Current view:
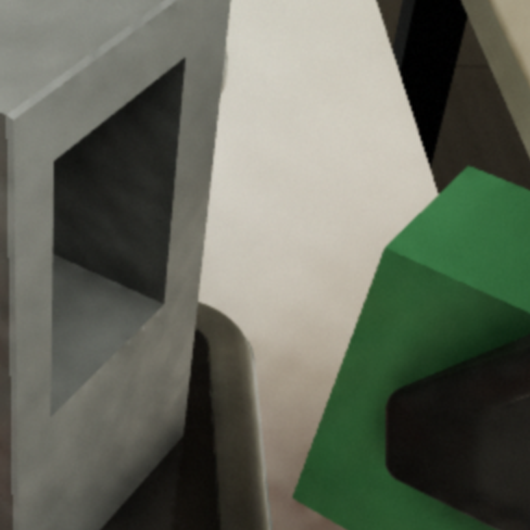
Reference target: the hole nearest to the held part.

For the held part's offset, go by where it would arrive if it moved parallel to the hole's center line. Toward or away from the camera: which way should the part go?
Toward the camera

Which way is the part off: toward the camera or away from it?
Away from the camera, 18.4 mm.

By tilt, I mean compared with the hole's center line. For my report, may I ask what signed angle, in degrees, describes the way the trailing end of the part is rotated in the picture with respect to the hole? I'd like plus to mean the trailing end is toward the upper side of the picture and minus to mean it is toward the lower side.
-3°

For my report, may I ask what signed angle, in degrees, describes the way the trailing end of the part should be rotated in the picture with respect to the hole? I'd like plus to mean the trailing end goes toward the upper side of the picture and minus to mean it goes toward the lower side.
+3°

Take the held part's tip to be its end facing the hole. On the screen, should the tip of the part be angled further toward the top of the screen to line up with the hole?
No

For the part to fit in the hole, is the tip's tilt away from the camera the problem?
No
